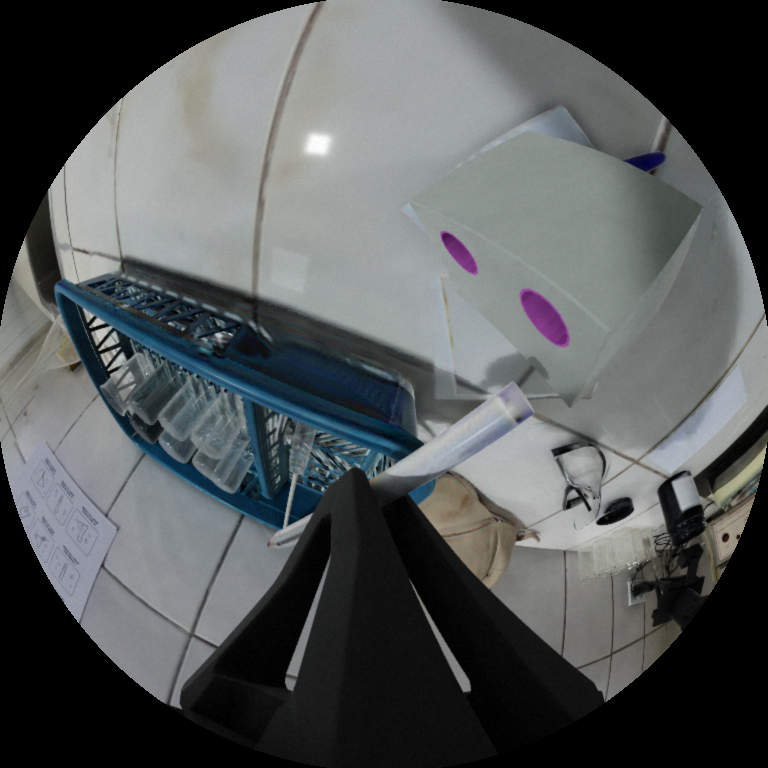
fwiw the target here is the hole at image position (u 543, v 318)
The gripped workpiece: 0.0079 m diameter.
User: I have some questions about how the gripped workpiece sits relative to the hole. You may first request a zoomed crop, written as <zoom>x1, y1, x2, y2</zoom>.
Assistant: <zoom>420, 210, 700, 490</zoom>
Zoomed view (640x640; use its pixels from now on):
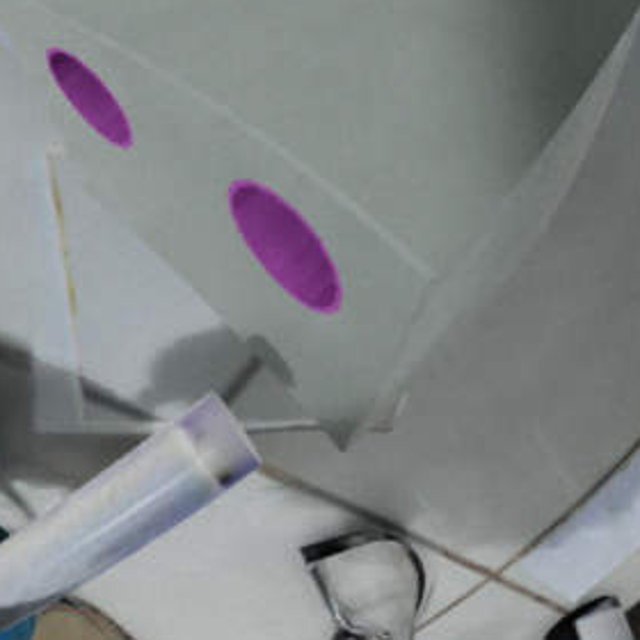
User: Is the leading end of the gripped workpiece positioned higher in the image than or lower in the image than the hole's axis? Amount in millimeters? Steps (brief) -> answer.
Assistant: Leading end at (237,427), hole at (283,247)
Gap along the axis ≈ 12.0 mm
Pushed straight in, it lands at (333,341)
Its miss has a component of 103.4 px down in the image
Scale that way ≈ 11.63 px/mm
Offset = 103.4 / 11.63 = 8.9 mm
Answer: lower, 8.9 mm
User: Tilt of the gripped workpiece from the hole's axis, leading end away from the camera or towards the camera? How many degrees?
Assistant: towards, 15°
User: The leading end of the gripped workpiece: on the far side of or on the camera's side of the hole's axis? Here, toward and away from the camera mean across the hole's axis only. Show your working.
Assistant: Leading end at (237,427), hole at (283,247)
Gap along the axis ≈ 12.0 mm
Pushed straight in, it lands at (333,341)
Its miss has a component of 20.5 px away from the camera
Scale that way ≈ 4.25 px/mm
Offset = 20.5 / 4.25 = 4.8 mm
Answer: far side
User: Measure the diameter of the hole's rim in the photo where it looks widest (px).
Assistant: 151 px
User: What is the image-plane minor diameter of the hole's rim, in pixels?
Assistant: 56 px
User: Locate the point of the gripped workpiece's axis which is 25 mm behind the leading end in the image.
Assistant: (26,572)
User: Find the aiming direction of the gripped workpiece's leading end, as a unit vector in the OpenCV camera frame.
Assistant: [0.66, -0.60, -0.45]
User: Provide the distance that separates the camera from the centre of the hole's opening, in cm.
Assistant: 5.4 cm
